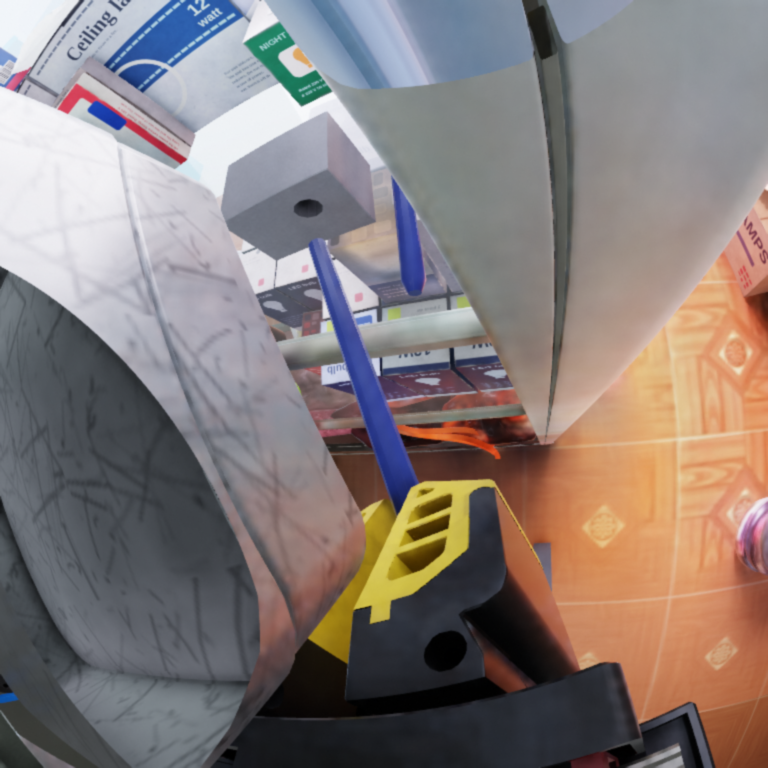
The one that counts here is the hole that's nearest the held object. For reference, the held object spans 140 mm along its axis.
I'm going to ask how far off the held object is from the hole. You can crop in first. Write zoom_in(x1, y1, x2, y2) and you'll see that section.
zoom_in(250, 180, 390, 320)
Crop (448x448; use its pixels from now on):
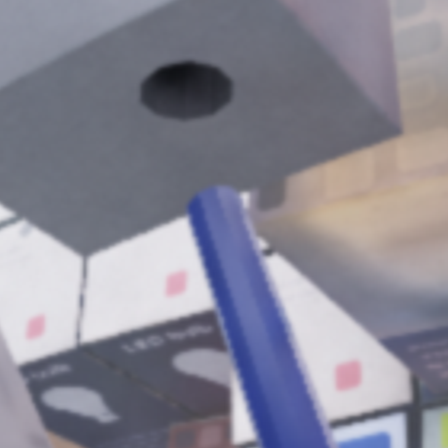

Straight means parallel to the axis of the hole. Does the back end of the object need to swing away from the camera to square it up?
Yes

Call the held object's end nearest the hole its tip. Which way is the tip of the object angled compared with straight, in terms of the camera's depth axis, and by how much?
Away from the camera, 13°

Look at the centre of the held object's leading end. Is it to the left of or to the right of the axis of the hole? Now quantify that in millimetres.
3.8 mm right

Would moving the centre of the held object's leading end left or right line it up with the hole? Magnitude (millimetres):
3.8 mm left

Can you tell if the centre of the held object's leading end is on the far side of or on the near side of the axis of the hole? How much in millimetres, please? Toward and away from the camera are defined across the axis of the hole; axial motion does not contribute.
0.8 mm to the near side
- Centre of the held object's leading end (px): x=214, y=207
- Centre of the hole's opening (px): x=186, y=91
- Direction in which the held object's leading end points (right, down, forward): [-0.33, -0.86, 0.38]
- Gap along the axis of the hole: 21.7 mm
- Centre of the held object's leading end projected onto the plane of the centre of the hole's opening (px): x=213, y=87
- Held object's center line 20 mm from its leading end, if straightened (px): x=217, y=333
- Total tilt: 17°
